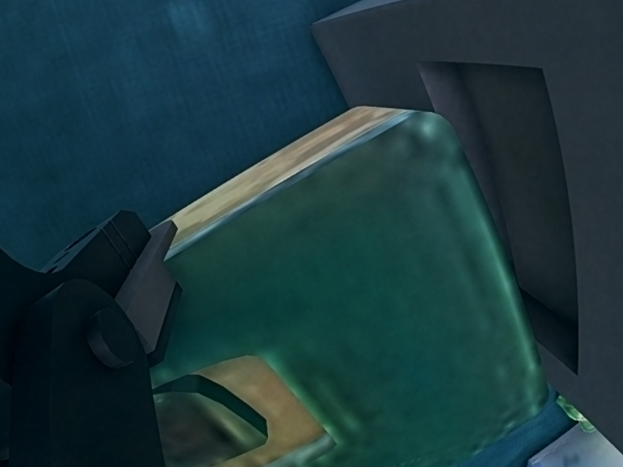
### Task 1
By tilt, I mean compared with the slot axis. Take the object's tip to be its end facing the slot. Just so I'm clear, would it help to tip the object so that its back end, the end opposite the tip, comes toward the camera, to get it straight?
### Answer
Yes
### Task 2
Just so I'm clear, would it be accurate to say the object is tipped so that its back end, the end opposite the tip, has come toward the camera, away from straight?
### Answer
No
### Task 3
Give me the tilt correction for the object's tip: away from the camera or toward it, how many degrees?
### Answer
Away from the camera, 6°
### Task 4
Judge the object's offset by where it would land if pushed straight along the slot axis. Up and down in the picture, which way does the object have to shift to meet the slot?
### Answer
Down
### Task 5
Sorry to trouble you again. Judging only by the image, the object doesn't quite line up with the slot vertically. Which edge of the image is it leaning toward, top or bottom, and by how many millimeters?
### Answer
Top, 0.7 mm
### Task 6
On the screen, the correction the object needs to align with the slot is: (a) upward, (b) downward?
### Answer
(b) downward
